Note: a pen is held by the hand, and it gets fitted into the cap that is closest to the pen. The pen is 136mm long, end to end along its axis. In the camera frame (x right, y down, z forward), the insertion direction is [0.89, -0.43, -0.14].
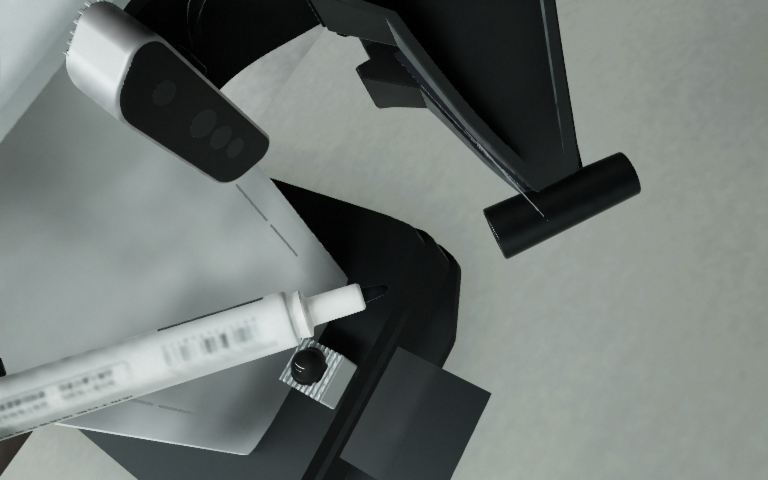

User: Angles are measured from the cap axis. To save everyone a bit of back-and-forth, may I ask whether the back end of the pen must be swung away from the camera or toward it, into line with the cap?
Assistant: Away
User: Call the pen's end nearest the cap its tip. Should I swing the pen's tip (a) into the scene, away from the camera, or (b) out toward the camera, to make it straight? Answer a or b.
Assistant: b
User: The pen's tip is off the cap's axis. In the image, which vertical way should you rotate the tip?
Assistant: Up
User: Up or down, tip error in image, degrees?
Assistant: Down 8°
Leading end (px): (388, 287)
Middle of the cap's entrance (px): (494, 234)
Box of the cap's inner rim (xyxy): [484, 214, 504, 255]
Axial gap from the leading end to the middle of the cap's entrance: 31.1 mm
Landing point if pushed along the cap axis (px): (495, 237)
